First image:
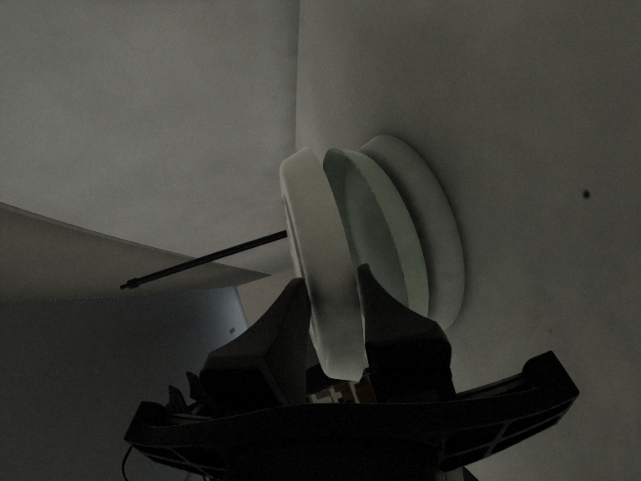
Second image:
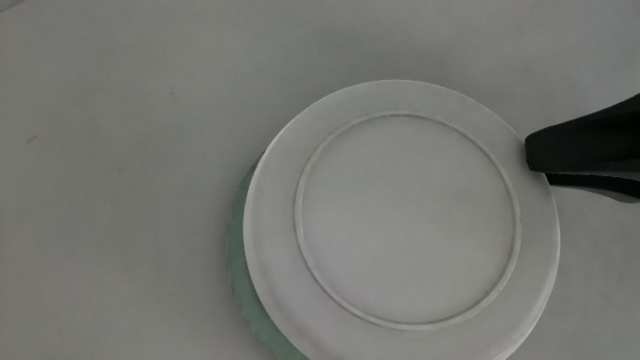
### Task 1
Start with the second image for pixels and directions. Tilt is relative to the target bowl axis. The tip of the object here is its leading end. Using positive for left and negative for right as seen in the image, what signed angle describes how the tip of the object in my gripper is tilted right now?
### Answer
-2°
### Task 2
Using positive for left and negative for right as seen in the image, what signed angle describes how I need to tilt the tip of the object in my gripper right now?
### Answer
2°
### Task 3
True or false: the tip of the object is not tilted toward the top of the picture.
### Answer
True
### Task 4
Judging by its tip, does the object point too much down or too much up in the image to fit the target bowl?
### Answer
down
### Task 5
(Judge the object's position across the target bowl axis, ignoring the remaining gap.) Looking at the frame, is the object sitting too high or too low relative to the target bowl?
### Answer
Too high
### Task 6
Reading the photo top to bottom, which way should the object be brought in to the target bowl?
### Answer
Toward the bottom
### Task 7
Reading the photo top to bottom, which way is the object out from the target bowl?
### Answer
Toward the top
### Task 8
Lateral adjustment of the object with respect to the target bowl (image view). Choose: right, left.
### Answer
Left
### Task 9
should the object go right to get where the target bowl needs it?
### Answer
no
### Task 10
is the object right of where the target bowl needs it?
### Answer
yes
